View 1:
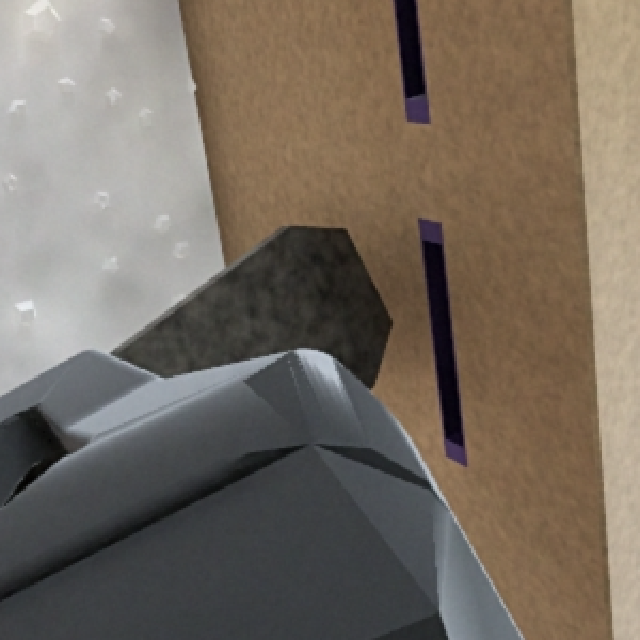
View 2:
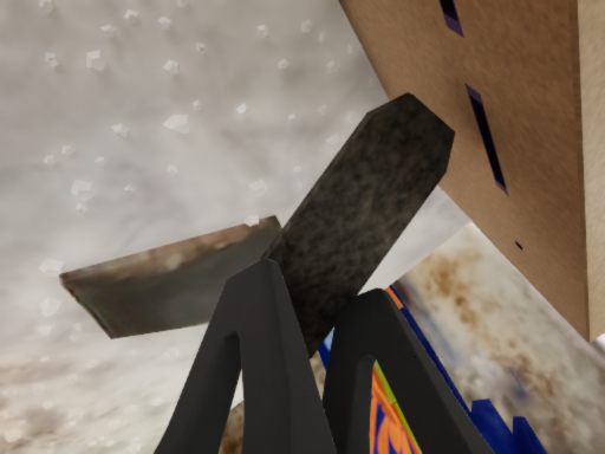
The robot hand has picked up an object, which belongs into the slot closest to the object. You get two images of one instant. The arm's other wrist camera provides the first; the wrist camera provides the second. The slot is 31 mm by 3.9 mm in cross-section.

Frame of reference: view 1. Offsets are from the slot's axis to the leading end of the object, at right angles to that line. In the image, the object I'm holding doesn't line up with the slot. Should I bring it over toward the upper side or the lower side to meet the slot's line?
lower
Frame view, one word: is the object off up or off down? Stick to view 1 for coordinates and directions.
up
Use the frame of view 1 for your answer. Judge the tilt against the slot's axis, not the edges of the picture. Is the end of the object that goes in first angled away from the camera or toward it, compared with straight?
away
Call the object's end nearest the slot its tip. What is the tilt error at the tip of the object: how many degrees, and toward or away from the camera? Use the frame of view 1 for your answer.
3° away from the camera
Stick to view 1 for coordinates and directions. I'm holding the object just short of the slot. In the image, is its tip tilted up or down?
Up
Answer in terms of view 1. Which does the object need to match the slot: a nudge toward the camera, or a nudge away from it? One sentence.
It needs a nudge toward the camera.
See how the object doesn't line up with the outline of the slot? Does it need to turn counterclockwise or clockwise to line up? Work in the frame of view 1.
clockwise
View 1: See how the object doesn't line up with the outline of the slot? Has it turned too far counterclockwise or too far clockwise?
counterclockwise
